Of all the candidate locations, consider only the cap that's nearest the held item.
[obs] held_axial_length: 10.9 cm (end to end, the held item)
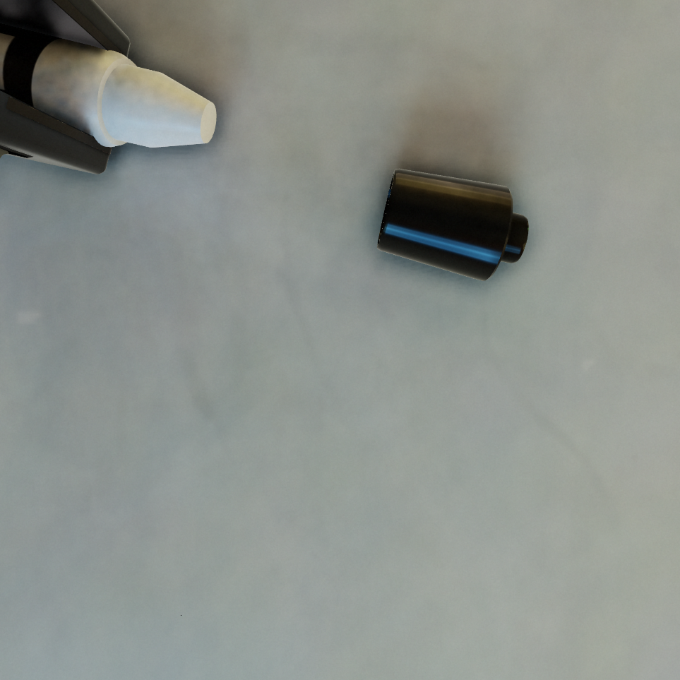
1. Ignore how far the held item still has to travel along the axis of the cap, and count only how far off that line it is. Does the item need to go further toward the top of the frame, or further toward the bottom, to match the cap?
Further toward the bottom
